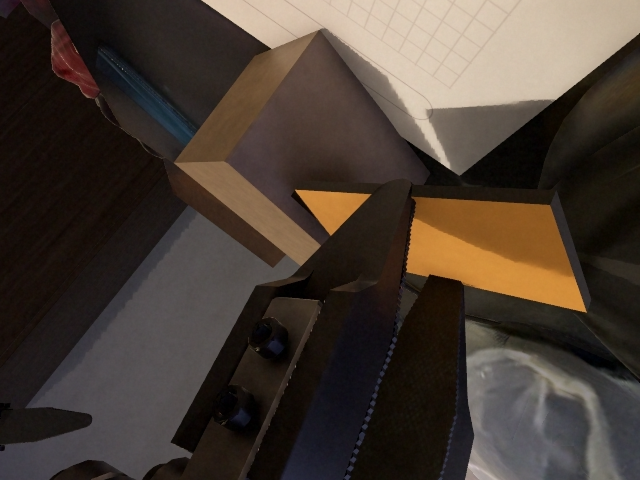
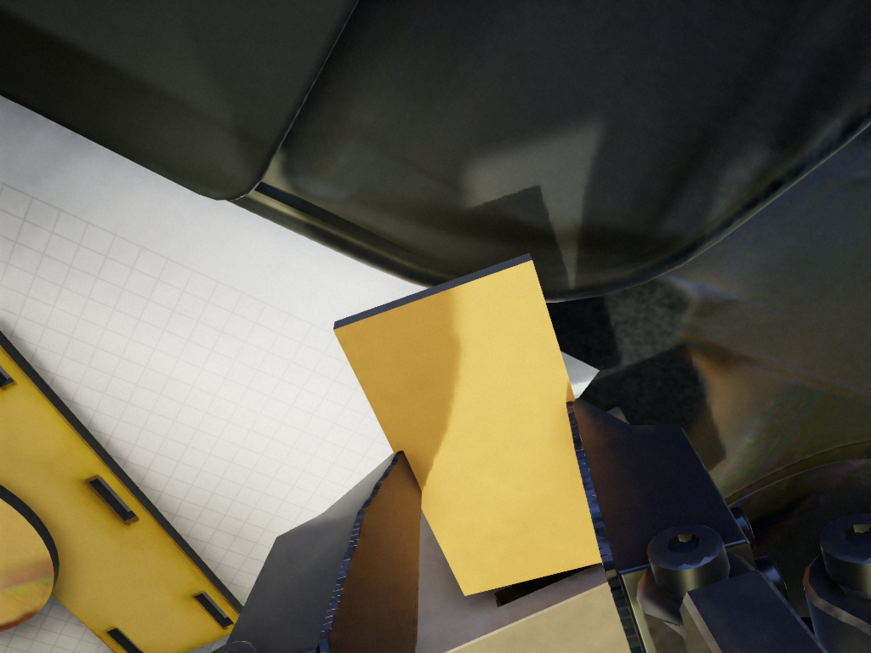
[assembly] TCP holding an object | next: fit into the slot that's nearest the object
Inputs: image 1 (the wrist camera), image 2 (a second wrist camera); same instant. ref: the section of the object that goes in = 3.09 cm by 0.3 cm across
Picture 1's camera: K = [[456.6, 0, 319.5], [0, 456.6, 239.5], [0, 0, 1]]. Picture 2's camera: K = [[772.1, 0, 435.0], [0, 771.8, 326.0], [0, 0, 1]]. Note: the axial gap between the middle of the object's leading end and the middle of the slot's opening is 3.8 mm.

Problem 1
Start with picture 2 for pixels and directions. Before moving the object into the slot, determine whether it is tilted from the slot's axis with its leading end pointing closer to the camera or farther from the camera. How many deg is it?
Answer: 3° closer

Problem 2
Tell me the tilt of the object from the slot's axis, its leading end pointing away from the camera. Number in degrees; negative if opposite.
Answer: -3

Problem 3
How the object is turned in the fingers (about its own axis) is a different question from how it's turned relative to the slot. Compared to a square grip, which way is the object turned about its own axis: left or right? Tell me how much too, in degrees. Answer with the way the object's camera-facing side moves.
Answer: 2° right

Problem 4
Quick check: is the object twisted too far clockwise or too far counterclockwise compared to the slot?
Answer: clockwise

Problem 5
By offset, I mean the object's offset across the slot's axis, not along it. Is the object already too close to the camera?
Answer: Yes

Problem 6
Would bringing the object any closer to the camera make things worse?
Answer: Yes

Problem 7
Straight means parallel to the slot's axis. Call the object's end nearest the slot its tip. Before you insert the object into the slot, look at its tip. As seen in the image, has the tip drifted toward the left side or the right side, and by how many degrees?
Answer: The left side, 7 degrees

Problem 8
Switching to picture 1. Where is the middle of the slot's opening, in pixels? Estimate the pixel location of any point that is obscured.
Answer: (330, 225)

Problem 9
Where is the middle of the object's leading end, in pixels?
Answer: (325, 222)

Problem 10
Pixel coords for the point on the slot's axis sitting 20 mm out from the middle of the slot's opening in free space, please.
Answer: (380, 233)

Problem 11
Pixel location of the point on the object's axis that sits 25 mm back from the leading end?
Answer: (401, 234)

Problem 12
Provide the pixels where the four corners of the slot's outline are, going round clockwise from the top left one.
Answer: (297, 185), (365, 250), (359, 260), (290, 196)

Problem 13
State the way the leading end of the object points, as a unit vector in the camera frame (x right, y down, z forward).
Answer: [-0.69, -0.13, 0.71]

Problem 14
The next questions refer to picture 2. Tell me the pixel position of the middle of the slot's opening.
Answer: (570, 567)

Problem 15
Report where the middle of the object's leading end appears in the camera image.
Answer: (543, 573)

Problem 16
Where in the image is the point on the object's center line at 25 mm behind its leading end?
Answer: (503, 471)

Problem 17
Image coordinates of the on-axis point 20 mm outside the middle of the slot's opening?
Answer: (531, 498)

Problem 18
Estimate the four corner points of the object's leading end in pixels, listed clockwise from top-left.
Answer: (466, 589), (619, 545), (623, 556), (467, 601)

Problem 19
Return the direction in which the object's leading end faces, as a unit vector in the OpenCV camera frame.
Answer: [0.33, 0.84, 0.43]

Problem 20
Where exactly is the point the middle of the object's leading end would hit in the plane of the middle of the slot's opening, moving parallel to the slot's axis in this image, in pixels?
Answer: (550, 585)

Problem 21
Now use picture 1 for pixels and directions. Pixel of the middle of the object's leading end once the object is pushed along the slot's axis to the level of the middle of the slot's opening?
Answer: (316, 221)

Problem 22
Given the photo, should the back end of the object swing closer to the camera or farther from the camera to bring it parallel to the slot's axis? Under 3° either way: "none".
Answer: closer

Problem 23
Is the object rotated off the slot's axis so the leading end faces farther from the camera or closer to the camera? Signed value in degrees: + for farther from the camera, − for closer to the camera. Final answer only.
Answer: -8

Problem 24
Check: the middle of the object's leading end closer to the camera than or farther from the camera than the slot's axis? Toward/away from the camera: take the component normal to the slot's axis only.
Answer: closer
